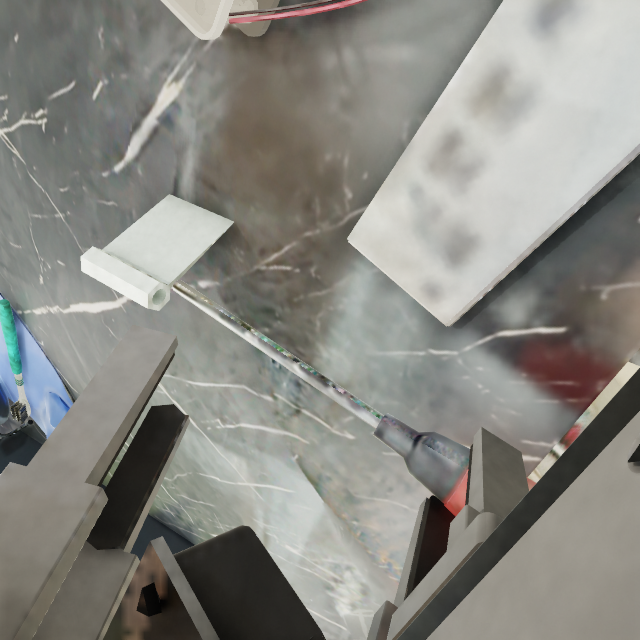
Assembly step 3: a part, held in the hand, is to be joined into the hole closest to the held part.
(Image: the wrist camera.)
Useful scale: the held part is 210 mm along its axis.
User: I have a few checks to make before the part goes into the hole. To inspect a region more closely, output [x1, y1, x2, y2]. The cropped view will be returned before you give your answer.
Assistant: [120, 240, 220, 340]
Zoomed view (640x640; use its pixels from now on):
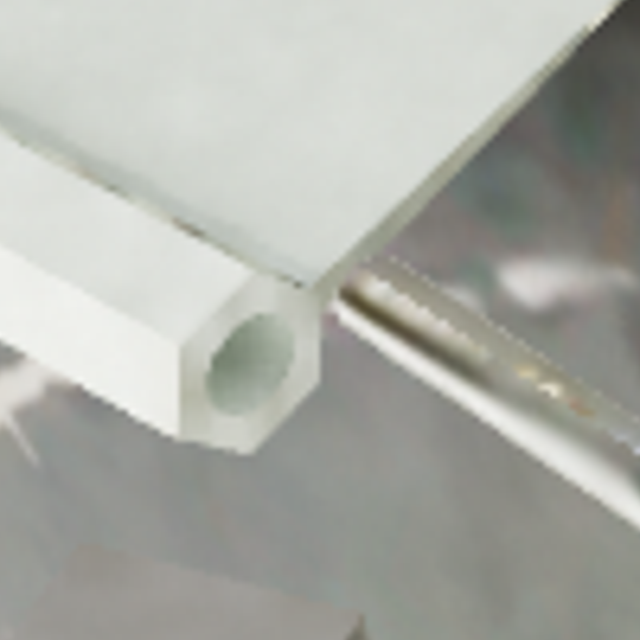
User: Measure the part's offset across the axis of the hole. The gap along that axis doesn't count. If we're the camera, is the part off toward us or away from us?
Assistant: away from us
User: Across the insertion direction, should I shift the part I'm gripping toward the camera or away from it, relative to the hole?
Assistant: I should shift it toward the camera.
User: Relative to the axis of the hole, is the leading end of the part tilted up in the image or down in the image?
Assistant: up
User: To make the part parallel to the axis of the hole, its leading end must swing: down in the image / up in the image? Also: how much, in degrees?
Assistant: 6° down
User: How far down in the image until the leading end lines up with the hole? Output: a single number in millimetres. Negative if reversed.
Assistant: 7.6
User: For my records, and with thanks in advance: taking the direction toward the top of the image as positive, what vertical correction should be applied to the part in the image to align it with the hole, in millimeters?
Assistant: -7.6 mm
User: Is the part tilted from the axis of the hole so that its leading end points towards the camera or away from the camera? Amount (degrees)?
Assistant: 4° towards
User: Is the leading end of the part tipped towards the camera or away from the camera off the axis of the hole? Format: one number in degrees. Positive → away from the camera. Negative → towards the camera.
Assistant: -4
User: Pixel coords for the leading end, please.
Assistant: (362, 285)
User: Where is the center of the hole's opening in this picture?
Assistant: (251, 364)
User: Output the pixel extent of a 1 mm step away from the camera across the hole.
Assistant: 11.0
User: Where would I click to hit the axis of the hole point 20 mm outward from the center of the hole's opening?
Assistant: (487, 494)
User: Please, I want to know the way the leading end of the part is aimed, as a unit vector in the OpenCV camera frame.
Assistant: [-0.79, -0.51, 0.33]
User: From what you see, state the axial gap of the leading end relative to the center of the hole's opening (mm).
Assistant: 2.0
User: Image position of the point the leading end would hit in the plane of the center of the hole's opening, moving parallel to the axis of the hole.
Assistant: (340, 273)
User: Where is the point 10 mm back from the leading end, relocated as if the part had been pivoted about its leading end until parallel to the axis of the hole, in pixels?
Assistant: (479, 346)
